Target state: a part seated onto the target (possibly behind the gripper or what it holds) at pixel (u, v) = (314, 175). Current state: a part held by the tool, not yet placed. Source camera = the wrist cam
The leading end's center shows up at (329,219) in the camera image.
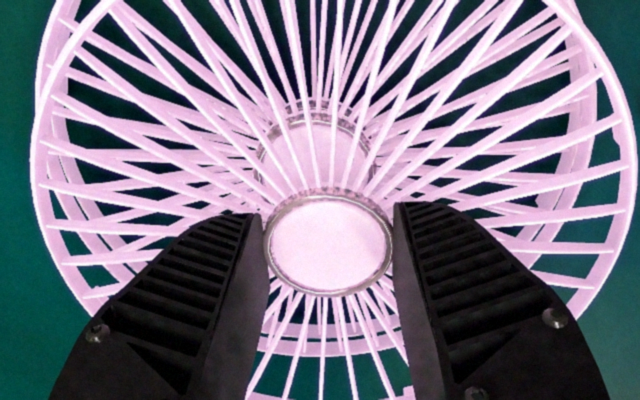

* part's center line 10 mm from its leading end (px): (328,244)
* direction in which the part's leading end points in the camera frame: [0.03, -0.55, 0.83]
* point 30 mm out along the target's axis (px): (312,247)
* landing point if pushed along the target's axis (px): (329,208)
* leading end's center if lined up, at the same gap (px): (314,186)
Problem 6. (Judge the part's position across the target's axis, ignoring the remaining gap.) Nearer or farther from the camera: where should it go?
nearer
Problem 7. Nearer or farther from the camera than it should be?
farther
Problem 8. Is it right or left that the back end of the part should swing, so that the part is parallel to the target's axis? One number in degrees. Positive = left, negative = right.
-1.2
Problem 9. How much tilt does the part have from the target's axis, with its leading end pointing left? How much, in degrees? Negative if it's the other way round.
-1.2
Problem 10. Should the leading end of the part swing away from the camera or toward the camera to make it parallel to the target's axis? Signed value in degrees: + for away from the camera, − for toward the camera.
1.5
